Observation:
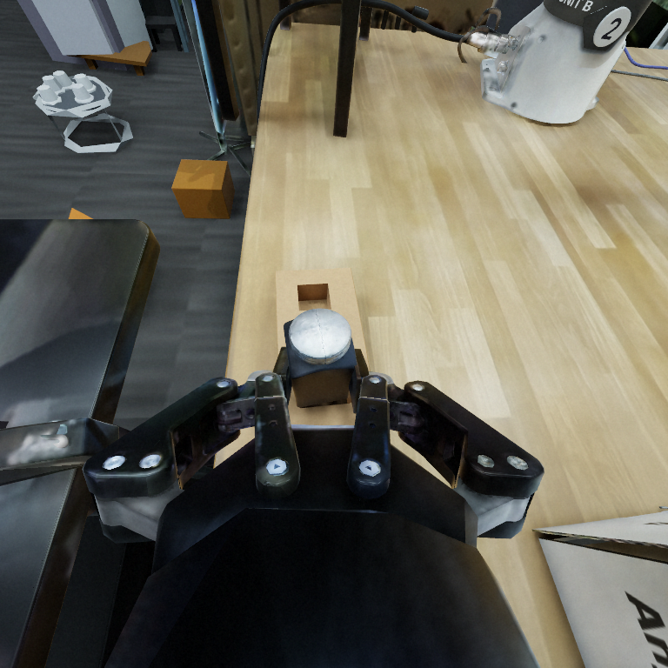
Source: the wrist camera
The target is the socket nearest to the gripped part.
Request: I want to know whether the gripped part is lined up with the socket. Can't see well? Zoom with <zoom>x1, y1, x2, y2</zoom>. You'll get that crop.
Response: <zoom>250, 330, 380, 460</zoom>
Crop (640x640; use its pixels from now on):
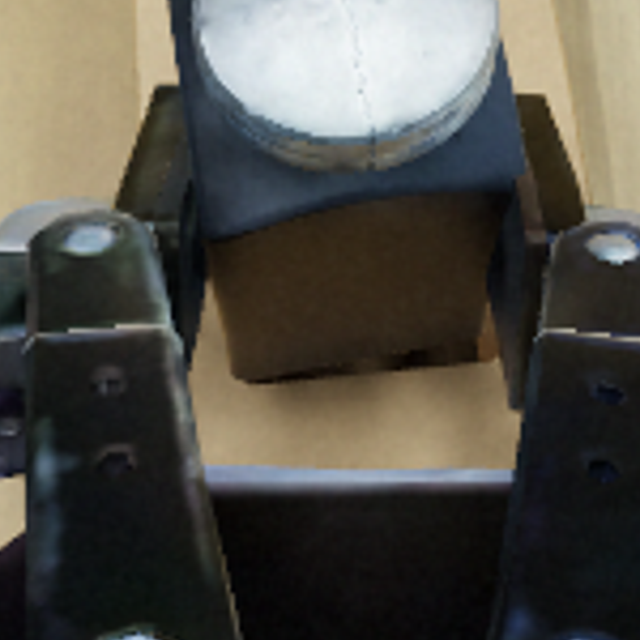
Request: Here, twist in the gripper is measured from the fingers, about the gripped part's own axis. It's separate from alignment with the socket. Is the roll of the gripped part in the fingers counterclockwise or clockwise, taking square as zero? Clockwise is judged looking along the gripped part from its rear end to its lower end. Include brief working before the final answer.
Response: Across its lower end, its midline runs from (212, 263) to (459, 220)
Square in the fingers, that would run from (211, 239) to (462, 244)
So it's rolled about 12° counterclockwise
Answer: Counterclockwise
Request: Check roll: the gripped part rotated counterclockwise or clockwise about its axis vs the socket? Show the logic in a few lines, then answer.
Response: Across its lower end, its midline runs from (212, 263) to (459, 220)
Matched to the socket, that would run from (211, 253) to (461, 231)
So it's rolled about 5° counterclockwise
Answer: Counterclockwise
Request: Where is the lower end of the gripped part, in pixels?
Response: (337, 242)
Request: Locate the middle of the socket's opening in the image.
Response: (358, 248)
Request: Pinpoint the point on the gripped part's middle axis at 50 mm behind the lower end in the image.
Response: (348, 79)
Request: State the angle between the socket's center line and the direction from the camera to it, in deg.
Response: 20 degrees
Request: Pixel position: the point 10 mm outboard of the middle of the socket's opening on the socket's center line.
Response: (360, 222)
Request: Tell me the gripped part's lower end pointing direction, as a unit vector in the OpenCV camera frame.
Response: [-0.07, 0.49, 0.87]
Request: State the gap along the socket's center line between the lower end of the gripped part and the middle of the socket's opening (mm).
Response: 1.1 mm
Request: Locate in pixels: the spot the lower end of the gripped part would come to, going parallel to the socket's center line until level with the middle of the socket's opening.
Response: (337, 244)
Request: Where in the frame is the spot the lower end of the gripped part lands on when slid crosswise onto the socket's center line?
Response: (358, 245)
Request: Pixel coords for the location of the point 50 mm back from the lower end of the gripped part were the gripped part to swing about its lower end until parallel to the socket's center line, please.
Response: (346, 84)
